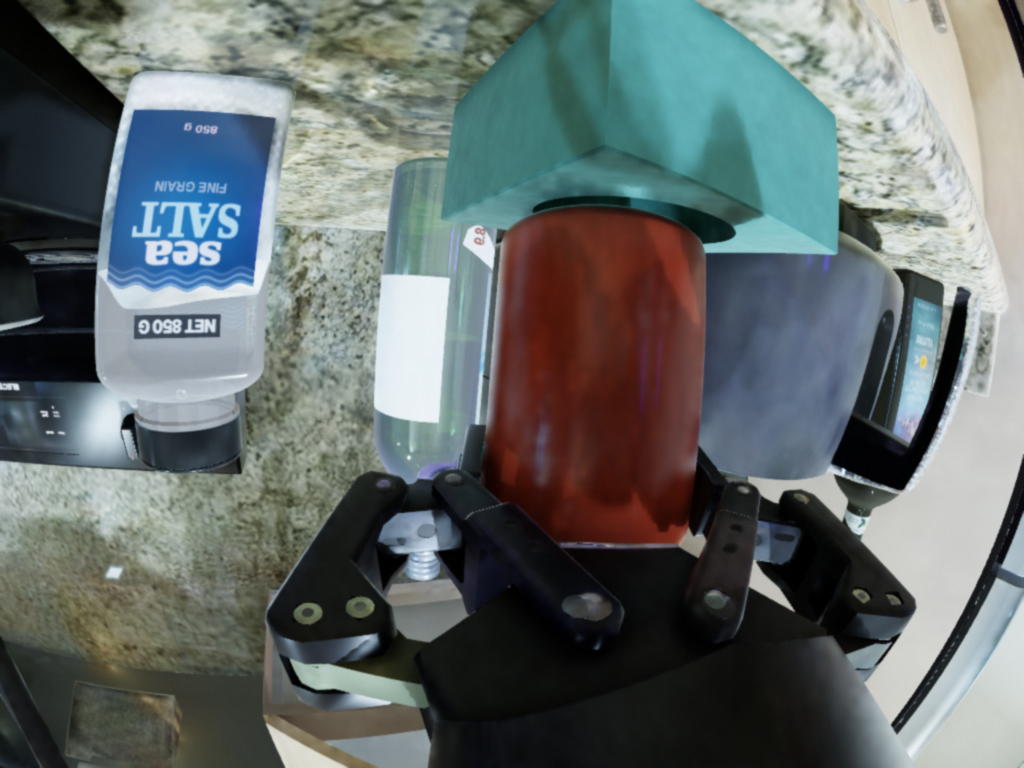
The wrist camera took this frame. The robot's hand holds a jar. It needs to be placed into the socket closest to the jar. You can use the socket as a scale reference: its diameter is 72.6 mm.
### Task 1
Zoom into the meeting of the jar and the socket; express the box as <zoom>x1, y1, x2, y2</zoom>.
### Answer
<zoom>330, 150, 870, 690</zoom>
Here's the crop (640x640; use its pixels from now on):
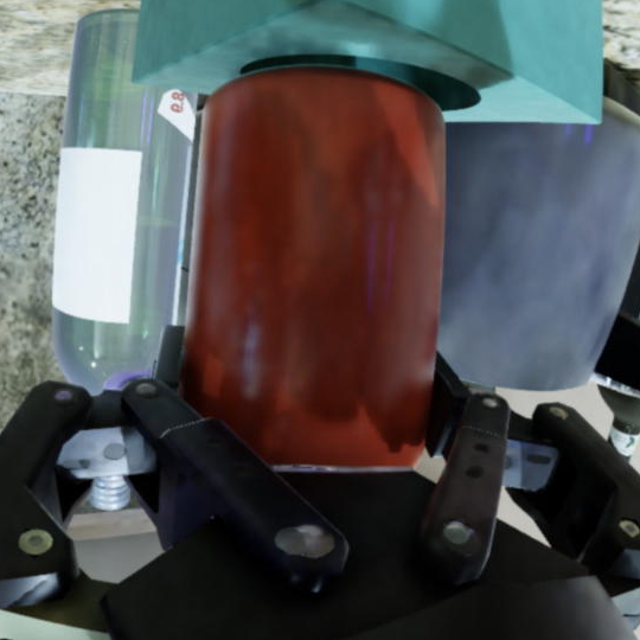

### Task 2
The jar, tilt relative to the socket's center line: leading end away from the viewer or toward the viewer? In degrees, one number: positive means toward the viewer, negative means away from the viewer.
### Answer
-11

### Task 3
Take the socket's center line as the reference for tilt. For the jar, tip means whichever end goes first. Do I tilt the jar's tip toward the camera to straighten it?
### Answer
Yes.

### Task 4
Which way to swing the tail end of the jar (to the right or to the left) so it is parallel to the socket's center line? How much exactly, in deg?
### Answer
4° left

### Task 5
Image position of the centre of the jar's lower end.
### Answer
(324, 109)

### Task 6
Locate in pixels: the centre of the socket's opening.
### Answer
(360, 87)

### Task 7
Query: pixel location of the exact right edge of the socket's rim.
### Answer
(476, 104)

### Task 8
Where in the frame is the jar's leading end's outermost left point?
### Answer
(212, 106)

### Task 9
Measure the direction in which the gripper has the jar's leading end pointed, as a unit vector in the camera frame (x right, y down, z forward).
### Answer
[0.08, -1.00, 0.02]

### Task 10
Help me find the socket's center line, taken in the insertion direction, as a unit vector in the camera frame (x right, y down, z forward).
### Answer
[0.10, -0.98, -0.18]

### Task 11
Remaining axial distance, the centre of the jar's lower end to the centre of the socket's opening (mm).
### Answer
8.0 mm

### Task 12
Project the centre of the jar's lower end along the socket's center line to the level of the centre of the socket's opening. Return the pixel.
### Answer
(326, 83)

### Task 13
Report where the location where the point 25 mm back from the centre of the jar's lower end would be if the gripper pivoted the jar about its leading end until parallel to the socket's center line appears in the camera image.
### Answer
(315, 191)
